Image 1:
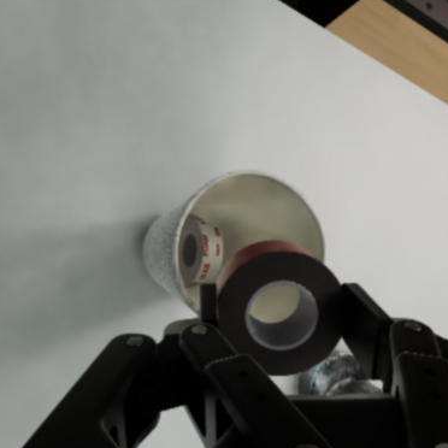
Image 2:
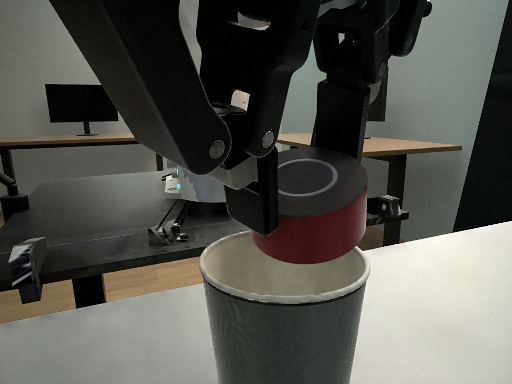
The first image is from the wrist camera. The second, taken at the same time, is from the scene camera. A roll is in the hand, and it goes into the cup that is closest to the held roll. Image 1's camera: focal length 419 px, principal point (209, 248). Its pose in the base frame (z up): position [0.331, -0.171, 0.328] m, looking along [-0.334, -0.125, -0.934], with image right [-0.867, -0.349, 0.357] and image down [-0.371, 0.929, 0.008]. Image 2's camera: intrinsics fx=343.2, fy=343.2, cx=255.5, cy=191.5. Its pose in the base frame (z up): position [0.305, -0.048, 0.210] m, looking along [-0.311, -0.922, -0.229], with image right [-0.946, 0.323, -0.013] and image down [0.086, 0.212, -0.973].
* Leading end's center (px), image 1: (272, 297)
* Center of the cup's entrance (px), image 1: (255, 254)
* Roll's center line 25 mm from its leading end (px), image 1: (282, 316)
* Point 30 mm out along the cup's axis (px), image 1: (286, 256)
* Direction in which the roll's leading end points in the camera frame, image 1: [-0.01, -0.19, 0.98]
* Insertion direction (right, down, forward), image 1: [-0.36, -0.01, 0.93]
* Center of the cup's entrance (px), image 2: (283, 256)
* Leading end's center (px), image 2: (306, 222)
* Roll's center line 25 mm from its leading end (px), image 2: (302, 177)
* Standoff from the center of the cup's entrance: 24 mm
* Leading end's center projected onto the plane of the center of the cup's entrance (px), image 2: (305, 270)
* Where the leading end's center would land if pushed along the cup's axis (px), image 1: (248, 291)
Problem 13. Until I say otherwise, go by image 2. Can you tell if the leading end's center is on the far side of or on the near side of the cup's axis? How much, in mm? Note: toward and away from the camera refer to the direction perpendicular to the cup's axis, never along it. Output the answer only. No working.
Near side, 16 mm
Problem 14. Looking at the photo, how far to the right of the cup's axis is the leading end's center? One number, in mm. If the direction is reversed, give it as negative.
+11
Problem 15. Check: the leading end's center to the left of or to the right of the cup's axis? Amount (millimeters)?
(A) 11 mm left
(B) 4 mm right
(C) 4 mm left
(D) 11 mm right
D
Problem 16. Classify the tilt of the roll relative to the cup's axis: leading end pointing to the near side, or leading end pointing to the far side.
Far side
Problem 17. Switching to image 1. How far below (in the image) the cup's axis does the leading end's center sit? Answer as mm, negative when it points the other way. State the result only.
+19
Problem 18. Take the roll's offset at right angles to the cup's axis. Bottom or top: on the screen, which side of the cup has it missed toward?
bottom
